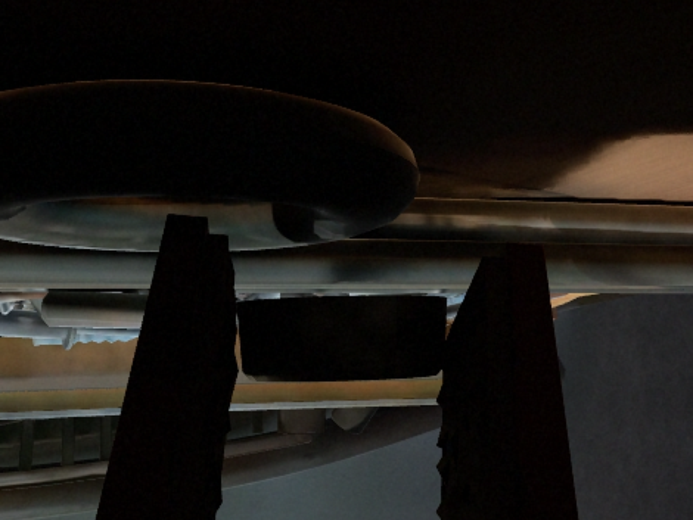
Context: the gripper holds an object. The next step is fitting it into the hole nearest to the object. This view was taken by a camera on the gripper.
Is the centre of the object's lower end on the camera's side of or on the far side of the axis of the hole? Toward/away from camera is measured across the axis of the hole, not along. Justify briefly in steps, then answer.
Leading end at [342, 300], hole at [174, 227]
Gap along the axis ≈ 7.9 mm
Pushed straight in, it lands at [340, 229]
Its miss has a component of 2.8 px away from the camera
Scale that way ≈ 1.35 px/mm
Offset = 2.8 / 1.35 = 2.1 mm
Final answer: Far side
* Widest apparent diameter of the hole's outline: 326 px
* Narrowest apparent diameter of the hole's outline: 47 px
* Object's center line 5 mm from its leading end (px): [343, 346]
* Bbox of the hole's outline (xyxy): [5, 199, 331, 247]
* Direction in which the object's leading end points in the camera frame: [-0.03, -1.00, 0.07]
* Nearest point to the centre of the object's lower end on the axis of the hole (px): [174, 302]
